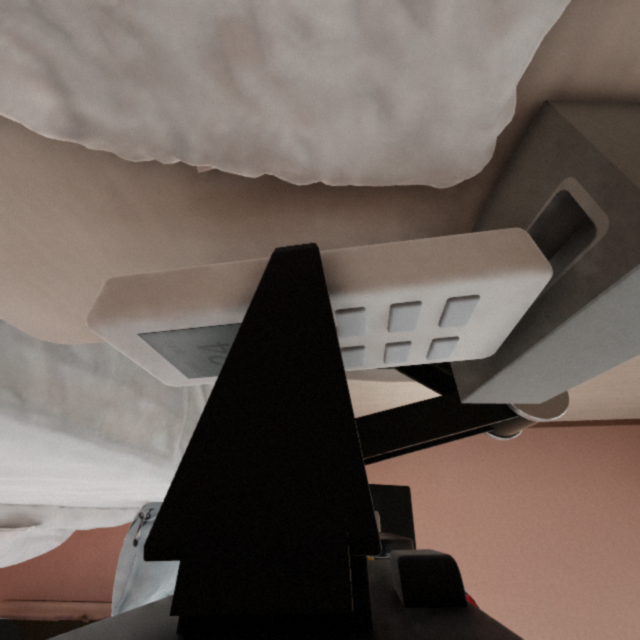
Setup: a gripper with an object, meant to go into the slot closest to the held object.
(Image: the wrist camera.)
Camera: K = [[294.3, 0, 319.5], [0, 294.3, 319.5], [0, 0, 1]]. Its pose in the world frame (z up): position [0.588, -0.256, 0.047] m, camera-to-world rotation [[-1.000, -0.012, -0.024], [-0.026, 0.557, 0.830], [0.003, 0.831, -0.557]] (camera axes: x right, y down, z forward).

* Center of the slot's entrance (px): [522, 274]
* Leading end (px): [510, 300]
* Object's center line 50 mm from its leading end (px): [364, 316]
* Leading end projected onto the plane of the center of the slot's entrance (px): [521, 301]
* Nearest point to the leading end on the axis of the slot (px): [511, 274]
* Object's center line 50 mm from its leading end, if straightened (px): [365, 298]

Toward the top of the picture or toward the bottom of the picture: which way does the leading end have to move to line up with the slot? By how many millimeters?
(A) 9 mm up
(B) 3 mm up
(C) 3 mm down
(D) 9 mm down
A

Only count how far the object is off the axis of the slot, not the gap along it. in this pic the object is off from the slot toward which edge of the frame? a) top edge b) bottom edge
b

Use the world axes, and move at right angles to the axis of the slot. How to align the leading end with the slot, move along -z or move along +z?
-z

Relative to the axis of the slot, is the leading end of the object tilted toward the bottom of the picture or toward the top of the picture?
Up

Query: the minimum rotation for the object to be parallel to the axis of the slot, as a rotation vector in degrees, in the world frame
[0, 3, -8]

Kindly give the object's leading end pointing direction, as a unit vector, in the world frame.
[-0.99, -0.14, -0.04]

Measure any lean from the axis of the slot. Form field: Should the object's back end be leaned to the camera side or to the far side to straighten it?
The back end should be leaned 5° to the camera side.

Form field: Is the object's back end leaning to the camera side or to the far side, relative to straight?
The back end leans 5° to the far side.

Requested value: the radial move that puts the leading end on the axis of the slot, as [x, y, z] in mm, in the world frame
[0.0, -5.3, -7.6]
